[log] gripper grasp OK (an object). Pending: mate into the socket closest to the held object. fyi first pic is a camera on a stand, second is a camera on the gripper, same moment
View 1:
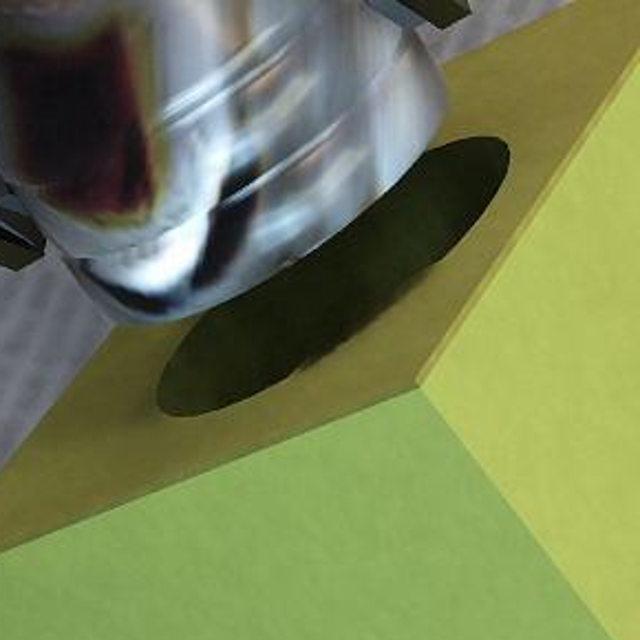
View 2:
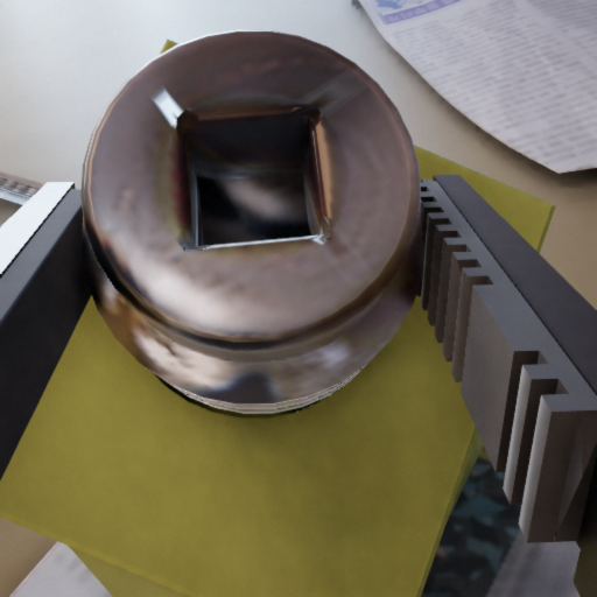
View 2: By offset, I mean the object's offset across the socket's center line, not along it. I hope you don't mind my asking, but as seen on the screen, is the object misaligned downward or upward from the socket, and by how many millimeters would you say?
Downward, 0.8 mm

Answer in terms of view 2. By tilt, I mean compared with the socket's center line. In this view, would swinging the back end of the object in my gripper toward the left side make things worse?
Yes

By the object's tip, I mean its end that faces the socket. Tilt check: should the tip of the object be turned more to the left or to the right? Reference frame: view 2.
left
